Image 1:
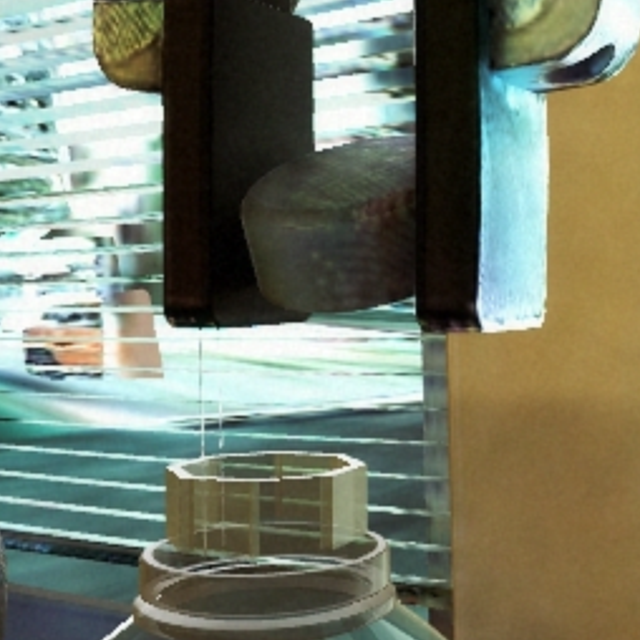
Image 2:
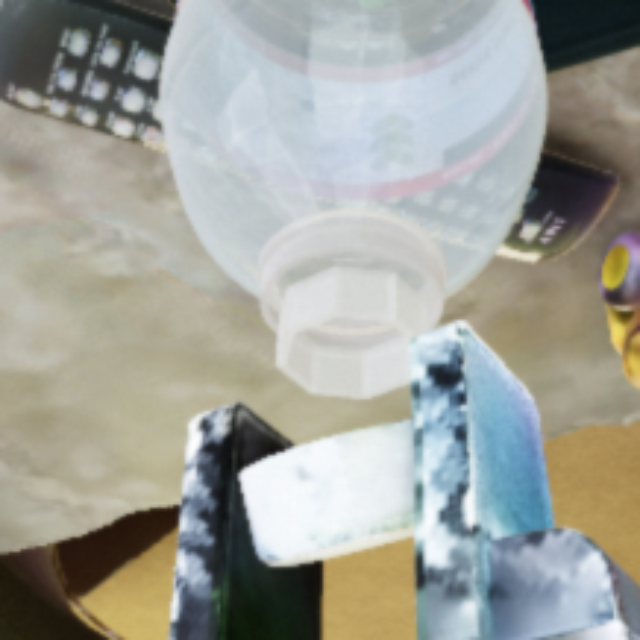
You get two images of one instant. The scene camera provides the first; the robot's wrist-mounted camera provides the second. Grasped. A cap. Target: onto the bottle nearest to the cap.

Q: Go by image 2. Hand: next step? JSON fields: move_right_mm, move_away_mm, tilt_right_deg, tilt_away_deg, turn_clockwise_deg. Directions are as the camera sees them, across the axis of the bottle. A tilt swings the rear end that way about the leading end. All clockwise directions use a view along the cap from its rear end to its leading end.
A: {"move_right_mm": -0.3, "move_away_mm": 13.4, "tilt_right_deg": -14, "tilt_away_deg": -24, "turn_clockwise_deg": 0}
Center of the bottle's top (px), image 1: (266, 465)
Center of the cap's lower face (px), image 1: (374, 259)
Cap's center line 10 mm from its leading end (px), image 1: (354, 178)
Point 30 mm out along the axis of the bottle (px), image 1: (265, 189)
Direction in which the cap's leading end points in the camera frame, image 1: [0.18, 0.89, 0.42]
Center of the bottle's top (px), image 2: (351, 356)
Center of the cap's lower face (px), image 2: (352, 447)
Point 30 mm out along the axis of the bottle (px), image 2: (348, 559)
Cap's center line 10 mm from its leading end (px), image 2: (371, 532)
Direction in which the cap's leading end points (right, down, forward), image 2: [-0.25, -0.92, 0.31]
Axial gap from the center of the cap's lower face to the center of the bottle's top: 22.5 mm
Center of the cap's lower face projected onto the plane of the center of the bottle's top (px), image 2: (354, 296)
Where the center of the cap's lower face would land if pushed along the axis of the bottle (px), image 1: (375, 454)
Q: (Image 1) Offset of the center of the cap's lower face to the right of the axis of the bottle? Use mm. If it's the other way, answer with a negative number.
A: 12.0
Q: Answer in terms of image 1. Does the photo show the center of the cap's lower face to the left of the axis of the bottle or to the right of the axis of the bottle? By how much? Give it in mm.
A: 12.0 mm right
